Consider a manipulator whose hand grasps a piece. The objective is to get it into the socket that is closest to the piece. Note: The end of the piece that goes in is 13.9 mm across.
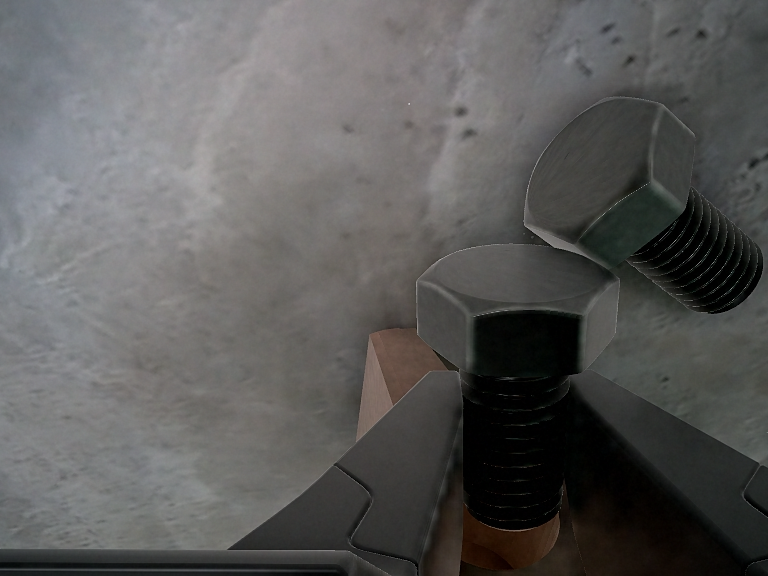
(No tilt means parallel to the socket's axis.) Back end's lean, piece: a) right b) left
b
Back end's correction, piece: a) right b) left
a
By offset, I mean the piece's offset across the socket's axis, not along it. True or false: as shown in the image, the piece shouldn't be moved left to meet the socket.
False
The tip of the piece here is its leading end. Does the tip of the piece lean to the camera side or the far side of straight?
It leans to the camera side, by 11°.
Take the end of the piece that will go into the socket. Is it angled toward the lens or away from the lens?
Toward the lens
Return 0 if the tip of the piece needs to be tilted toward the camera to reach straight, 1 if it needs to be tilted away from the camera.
1
